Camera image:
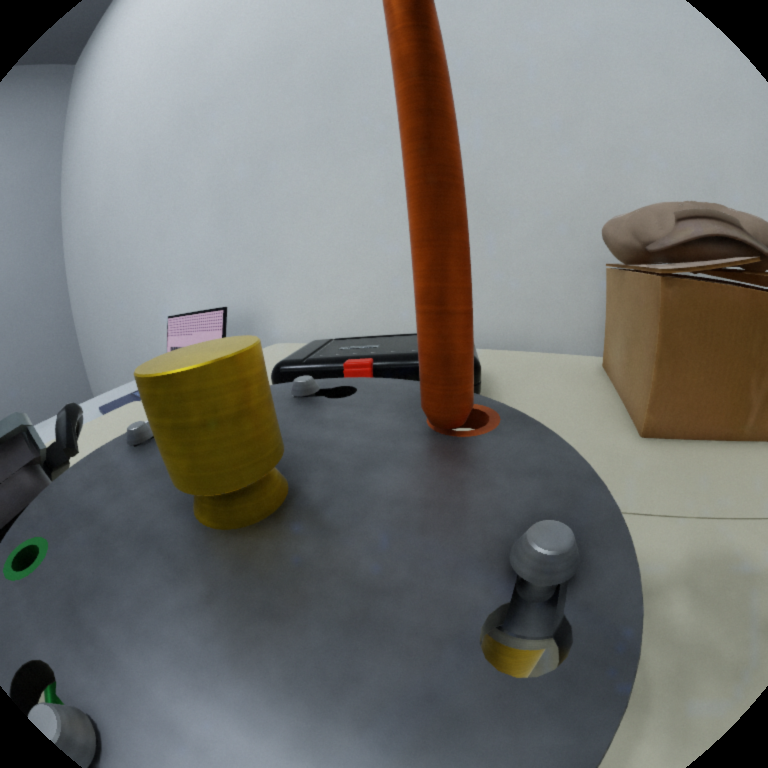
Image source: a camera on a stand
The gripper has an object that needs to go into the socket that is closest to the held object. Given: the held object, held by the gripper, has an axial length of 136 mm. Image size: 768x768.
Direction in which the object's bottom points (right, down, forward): [0.09, 0.94, 0.34]
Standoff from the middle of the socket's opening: 1 mm
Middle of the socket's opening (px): (463, 418)
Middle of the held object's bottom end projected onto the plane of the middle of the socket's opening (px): (447, 425)

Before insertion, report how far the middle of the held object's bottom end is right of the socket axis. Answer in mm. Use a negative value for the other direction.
-4

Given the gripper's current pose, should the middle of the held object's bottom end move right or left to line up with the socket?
Right
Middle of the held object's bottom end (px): (447, 420)

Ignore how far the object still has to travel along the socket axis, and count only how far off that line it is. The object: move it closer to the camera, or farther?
Farther

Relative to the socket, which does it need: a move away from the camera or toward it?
away
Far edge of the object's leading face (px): (447, 411)
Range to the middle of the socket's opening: 8.2 cm
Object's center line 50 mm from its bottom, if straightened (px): (432, 192)

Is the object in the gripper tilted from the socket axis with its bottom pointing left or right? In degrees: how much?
Left, 1°
